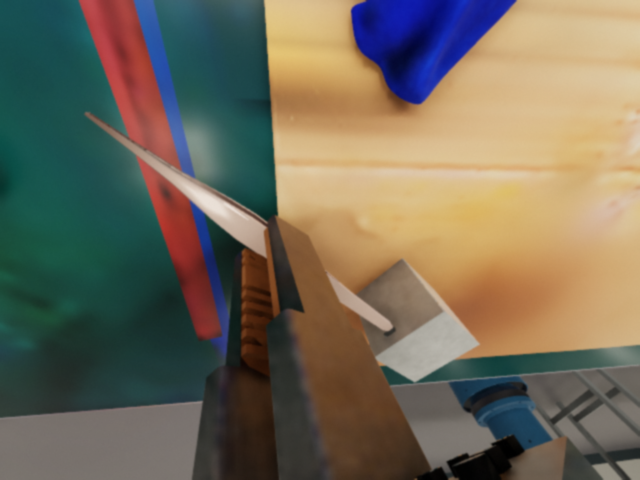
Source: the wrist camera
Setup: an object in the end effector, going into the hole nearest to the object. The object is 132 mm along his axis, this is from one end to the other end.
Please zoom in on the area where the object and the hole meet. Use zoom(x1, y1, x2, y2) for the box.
zoom(340, 280, 440, 380)
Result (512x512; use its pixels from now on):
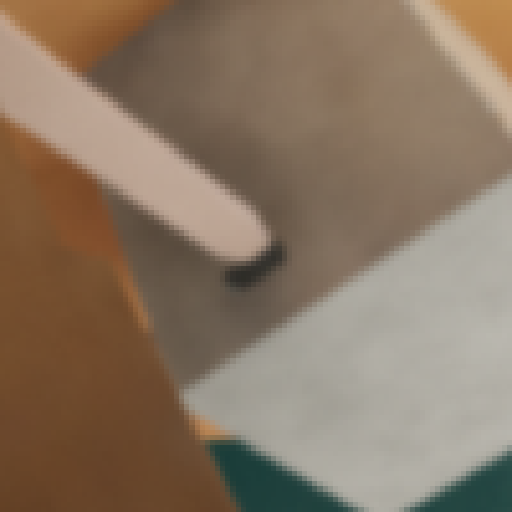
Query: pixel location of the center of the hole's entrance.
(254, 267)
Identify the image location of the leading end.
(254, 246)
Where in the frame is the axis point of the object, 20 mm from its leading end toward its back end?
(115, 147)
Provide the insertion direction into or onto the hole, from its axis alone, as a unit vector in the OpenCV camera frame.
[0.70, 0.58, 0.42]
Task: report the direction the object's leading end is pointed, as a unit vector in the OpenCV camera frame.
[0.73, 0.58, 0.36]
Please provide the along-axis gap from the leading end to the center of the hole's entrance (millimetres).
1.4
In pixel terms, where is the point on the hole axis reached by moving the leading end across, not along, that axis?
(245, 261)
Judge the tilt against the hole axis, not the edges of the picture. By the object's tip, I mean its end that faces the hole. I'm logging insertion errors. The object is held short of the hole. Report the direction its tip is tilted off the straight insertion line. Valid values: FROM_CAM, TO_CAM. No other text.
TO_CAM
